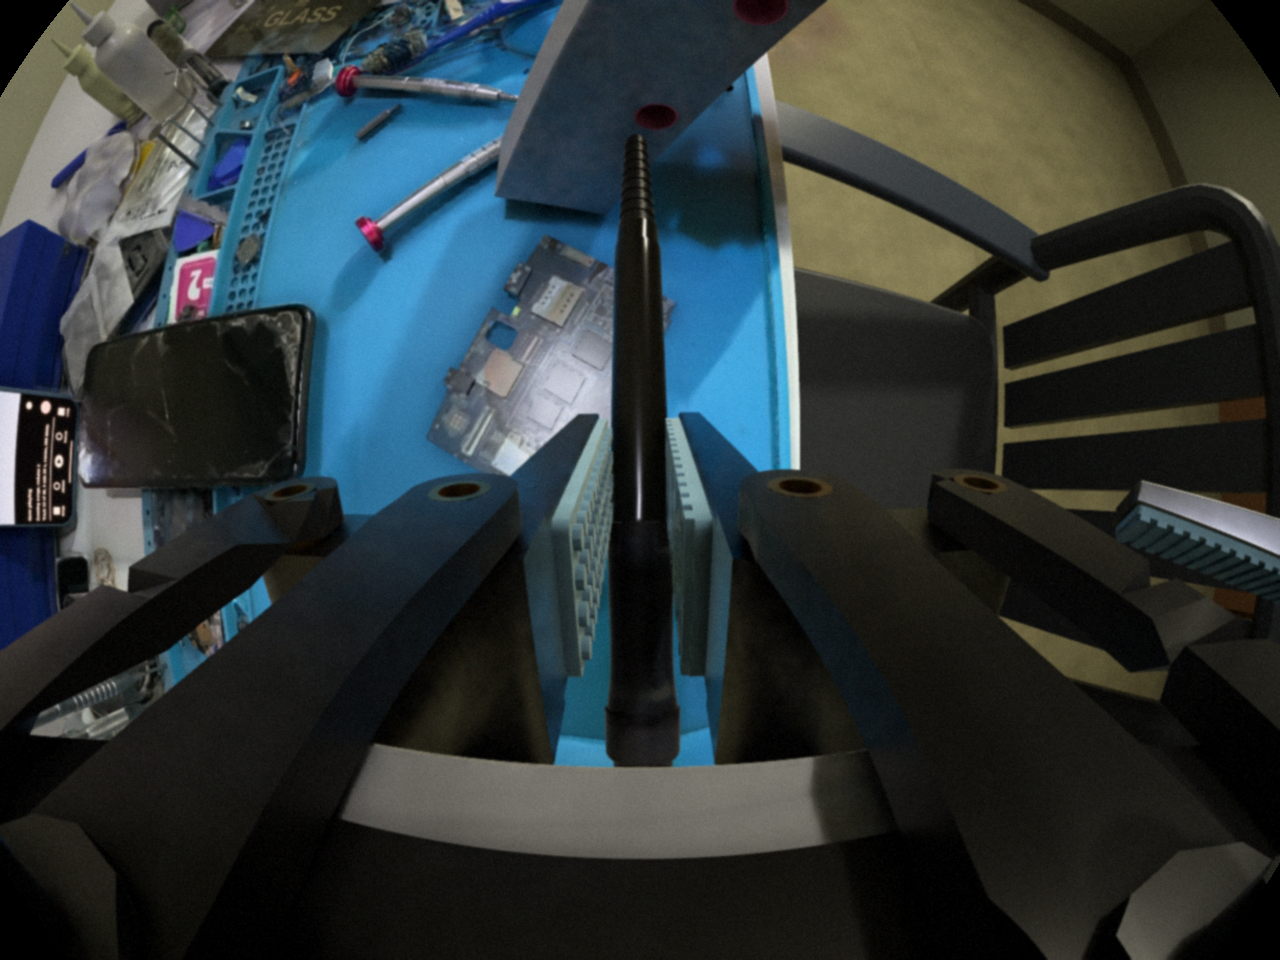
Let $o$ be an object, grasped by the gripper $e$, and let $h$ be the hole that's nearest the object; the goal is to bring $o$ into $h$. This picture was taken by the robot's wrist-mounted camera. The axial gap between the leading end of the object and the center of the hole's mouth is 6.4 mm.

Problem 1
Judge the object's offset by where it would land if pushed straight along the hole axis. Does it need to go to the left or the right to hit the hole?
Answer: right
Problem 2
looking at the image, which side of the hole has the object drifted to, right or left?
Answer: left
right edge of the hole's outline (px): (676,117)
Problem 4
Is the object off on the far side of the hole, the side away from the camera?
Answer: Yes
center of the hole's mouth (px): (656,117)
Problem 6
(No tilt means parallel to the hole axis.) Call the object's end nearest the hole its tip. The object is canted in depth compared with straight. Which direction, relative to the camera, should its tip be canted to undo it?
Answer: Toward the camera
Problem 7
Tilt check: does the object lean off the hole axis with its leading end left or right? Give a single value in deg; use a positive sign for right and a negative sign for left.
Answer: -1
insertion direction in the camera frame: [0.00, -1.00, 0.00]
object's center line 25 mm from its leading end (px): (636,199)
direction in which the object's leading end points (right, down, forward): [-0.01, -0.99, 0.15]
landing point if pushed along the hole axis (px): (636,124)
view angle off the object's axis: 43 degrees
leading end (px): (636,139)
